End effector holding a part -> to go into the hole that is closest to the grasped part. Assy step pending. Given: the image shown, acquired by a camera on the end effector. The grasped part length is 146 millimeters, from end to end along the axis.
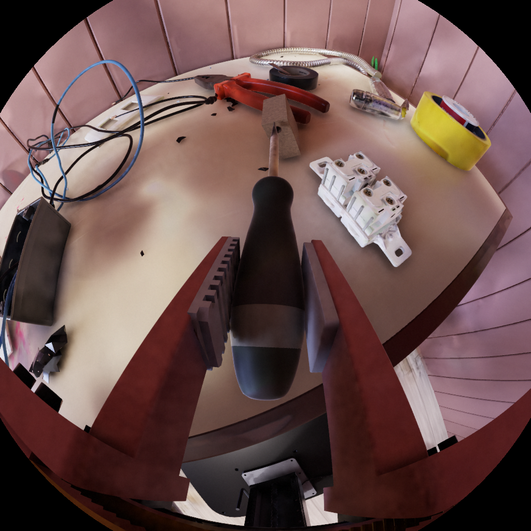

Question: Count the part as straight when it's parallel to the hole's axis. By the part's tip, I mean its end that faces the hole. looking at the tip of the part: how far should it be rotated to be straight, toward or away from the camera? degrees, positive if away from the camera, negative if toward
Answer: -5°
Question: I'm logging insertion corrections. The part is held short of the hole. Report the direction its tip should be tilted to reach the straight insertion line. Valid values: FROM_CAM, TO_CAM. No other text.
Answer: TO_CAM
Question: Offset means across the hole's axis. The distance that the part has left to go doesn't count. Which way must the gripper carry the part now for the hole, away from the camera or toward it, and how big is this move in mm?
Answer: Away from the camera, 6.8 mm.
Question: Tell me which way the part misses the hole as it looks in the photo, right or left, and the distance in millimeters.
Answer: Left, 1.4 millimeters
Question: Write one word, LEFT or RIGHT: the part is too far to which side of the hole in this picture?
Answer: LEFT
